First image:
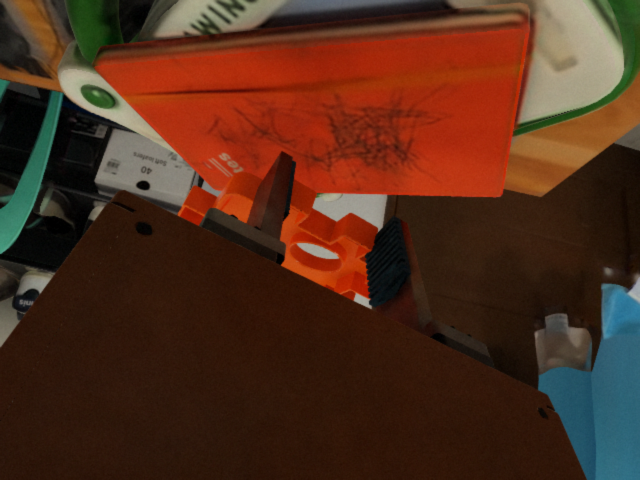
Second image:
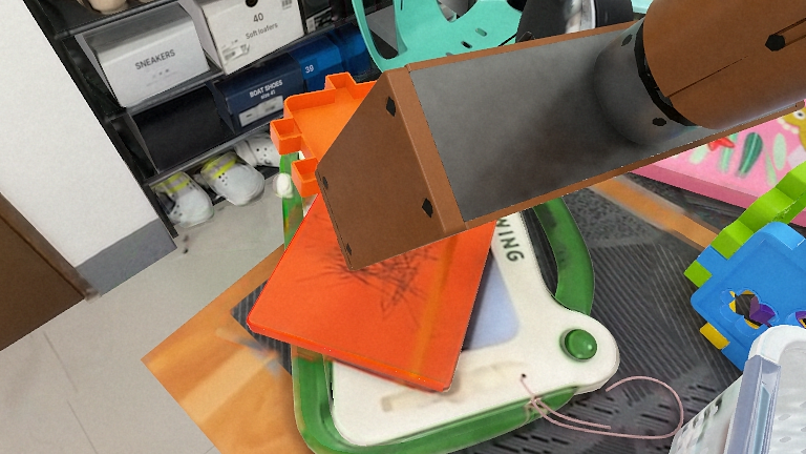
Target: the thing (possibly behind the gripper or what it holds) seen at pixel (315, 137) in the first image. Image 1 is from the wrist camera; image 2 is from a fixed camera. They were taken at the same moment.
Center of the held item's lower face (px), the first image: (288, 240)
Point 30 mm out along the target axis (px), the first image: (305, 182)
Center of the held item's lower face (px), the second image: (370, 148)
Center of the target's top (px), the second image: (399, 222)
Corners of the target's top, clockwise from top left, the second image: (364, 110), (518, 147), (450, 388), (245, 320)
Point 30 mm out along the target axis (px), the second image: (399, 196)
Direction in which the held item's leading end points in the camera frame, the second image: [-0.18, 0.60, 0.78]
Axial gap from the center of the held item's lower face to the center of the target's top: 55 mm
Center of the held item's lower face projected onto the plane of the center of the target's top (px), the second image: (373, 200)
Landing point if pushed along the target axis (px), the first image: (305, 161)
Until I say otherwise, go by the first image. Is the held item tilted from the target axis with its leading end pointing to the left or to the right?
Right
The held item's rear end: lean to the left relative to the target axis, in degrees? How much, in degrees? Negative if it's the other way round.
7.6
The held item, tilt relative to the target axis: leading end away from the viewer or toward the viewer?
Away
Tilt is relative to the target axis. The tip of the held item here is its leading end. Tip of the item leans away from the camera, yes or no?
Yes
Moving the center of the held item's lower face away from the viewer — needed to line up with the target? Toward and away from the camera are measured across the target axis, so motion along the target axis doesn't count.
No
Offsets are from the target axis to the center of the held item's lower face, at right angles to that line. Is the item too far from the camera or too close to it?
Too far from the camera, by 29 mm.
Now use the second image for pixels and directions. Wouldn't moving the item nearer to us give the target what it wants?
Yes
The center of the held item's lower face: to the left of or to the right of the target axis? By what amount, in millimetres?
Left, 19 mm
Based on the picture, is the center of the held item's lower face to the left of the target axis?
Yes
